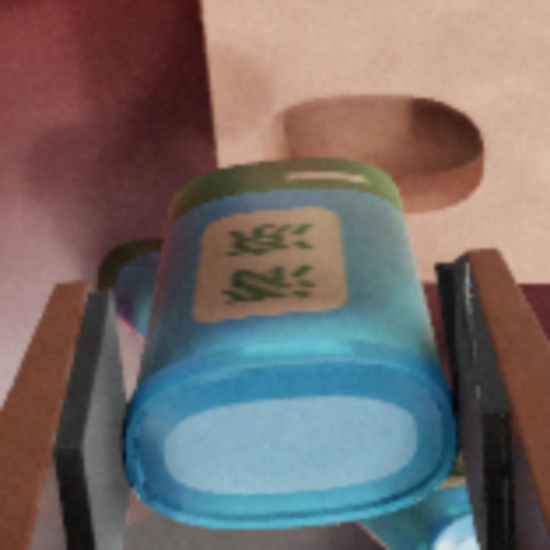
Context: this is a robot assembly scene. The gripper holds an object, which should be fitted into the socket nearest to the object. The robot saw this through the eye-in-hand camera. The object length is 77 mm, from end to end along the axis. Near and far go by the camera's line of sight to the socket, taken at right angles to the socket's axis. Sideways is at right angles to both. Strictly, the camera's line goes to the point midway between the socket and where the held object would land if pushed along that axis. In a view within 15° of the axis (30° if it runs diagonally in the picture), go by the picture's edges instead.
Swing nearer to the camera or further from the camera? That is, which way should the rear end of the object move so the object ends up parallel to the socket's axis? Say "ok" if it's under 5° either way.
further

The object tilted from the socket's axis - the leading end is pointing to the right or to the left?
left

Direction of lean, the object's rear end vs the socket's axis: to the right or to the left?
right
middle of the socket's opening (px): (371, 155)
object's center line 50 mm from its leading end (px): (288, 348)
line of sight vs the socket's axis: 24°
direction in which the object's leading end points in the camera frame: [0.00, -0.23, 0.97]
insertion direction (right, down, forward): [0.20, -0.30, 0.93]
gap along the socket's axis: 37.8 mm
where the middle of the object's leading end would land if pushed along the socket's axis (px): (324, 136)
